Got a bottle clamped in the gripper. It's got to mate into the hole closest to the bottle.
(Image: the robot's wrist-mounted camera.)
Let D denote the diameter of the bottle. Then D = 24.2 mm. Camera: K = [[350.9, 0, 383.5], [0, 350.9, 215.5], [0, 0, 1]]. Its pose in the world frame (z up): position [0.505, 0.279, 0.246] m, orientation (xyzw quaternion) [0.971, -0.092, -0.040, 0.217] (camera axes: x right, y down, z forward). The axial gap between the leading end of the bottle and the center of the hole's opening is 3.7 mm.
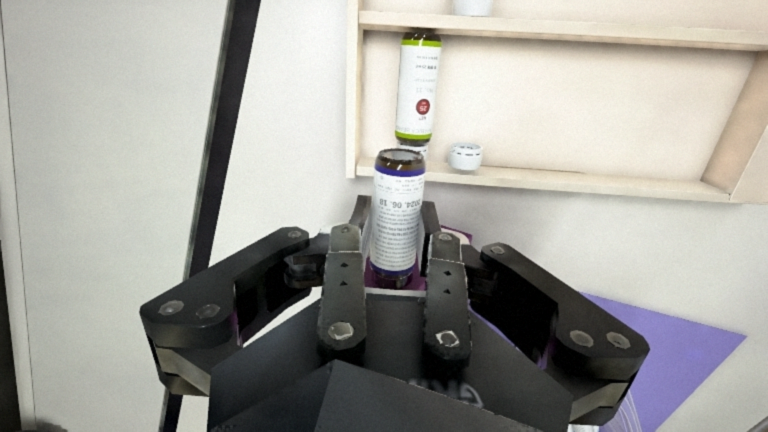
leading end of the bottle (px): [390, 278]
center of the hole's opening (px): [391, 275]
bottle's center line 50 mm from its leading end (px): [397, 194]
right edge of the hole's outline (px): [413, 276]
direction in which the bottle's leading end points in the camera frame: [-0.06, 0.90, 0.44]
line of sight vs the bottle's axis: 54°
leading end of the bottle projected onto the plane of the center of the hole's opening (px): [390, 284]
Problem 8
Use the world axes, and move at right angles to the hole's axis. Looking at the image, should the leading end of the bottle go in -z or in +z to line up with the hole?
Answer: -z
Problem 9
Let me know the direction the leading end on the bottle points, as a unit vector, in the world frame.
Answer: [-0.26, -0.97, -0.01]
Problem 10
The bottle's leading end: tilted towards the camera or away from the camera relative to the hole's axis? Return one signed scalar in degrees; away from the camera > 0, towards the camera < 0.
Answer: 0
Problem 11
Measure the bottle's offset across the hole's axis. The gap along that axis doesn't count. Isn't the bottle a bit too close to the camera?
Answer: Yes
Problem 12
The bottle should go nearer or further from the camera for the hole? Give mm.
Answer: Further, 9 mm.
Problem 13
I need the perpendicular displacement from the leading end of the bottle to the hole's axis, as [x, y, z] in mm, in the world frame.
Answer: [0.5, -0.1, -8.8]
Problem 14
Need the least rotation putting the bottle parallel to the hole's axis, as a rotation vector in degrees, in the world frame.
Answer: [0, 0, 1]
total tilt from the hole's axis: 1°
